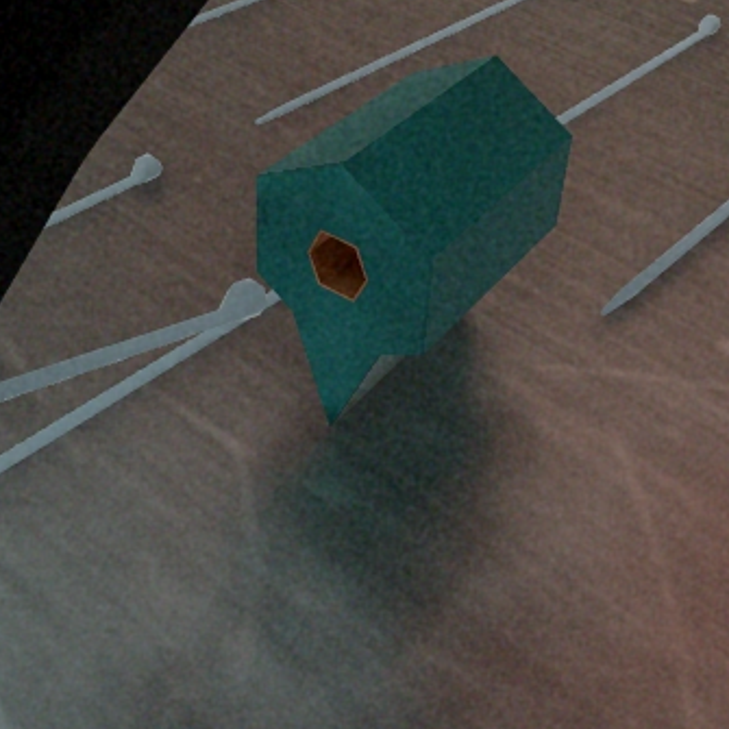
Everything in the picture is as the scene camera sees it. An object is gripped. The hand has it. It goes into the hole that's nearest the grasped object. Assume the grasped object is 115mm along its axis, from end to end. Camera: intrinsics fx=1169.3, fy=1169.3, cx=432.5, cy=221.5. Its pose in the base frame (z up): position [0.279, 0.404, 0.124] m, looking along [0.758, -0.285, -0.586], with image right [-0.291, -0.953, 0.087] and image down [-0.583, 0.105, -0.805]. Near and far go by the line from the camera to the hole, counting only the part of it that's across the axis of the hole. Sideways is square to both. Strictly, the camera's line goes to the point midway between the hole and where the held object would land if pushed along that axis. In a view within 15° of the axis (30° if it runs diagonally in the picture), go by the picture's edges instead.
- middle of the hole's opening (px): x=337, y=266
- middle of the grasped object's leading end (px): x=261, y=294
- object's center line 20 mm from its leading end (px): x=128, y=338
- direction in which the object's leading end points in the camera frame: [0.62, -0.20, 0.76]
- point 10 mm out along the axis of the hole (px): x=289, y=304
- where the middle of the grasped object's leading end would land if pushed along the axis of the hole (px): x=327, y=243

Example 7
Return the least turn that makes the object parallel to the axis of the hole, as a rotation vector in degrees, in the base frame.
[-10, -9, 8]

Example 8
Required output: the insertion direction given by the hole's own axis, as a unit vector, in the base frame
[0.64, -0.77, 0.00]

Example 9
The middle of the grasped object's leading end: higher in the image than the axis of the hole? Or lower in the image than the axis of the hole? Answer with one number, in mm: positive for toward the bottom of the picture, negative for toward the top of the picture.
-3.1

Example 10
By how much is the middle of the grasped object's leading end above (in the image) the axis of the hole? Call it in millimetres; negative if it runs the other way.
3.1

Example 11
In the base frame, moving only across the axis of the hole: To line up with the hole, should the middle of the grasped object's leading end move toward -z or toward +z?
-z

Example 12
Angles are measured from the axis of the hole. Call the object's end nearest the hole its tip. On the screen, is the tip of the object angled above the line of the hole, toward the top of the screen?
No
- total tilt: 16 degrees
